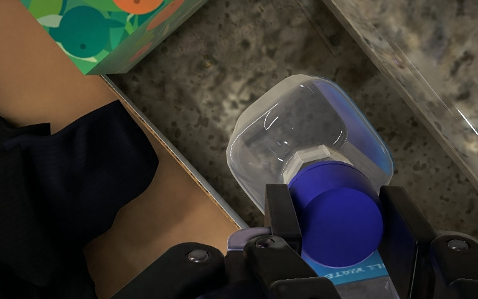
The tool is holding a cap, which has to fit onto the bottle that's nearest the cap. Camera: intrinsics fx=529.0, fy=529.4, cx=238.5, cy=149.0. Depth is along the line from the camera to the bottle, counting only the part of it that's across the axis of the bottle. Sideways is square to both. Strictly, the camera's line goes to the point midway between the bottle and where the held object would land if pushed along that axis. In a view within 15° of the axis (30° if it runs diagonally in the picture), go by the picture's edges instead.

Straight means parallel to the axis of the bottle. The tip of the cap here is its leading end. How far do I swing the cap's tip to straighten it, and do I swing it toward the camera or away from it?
4°, away from the camera

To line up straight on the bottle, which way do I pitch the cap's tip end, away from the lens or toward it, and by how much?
Away from the lens, 4°

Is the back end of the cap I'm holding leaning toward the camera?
No.

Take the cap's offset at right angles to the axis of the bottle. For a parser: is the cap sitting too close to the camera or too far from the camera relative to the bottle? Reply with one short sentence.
It is too far from the camera.

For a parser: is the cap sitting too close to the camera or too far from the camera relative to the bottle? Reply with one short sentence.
It is too far from the camera.
